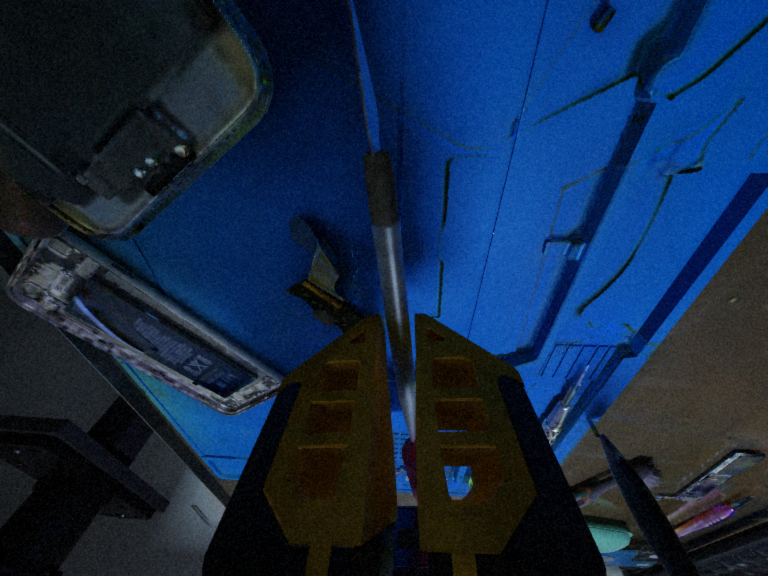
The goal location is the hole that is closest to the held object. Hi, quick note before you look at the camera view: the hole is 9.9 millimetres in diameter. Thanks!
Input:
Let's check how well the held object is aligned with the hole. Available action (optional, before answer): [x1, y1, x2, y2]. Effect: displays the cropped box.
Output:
[360, 390, 460, 490]
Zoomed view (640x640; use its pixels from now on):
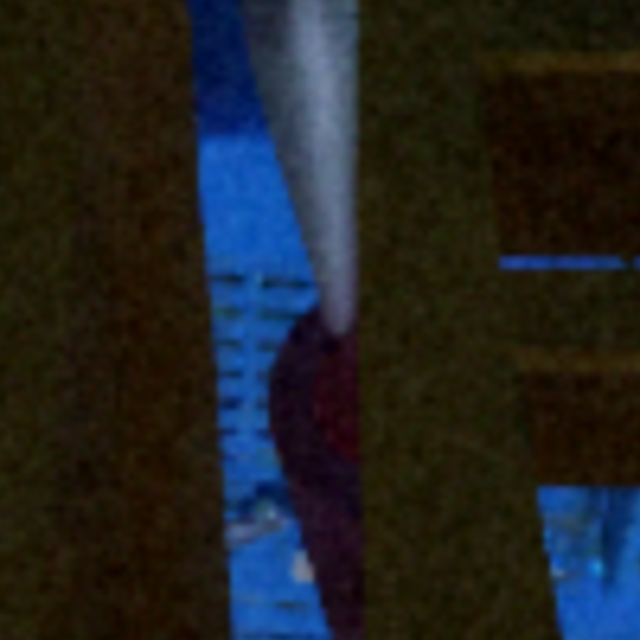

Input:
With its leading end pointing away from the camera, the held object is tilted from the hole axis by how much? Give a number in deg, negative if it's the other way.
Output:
-2

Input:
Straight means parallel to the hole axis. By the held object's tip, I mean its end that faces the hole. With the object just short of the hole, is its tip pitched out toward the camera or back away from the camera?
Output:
Out toward the camera

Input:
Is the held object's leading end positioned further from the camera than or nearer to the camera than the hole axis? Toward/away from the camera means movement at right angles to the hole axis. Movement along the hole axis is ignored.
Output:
Further

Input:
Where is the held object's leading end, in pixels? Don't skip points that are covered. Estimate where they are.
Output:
(340, 324)

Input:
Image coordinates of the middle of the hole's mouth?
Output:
(379, 396)

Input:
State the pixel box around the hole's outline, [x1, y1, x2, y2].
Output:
[313, 328, 445, 467]

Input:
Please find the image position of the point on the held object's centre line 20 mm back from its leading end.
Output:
(321, 176)

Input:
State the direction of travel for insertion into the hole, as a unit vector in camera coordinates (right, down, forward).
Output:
[0.17, 0.79, 0.58]

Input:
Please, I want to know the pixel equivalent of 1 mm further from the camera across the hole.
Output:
14.0

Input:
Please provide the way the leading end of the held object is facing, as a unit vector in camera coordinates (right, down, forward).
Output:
[0.12, 0.82, 0.56]

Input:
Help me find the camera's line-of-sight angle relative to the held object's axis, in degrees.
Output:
28

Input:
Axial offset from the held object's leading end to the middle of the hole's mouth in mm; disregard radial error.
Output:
1.9 mm

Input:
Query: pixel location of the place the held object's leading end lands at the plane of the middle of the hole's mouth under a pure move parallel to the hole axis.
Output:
(343, 336)

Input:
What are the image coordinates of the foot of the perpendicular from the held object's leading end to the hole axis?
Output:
(376, 384)
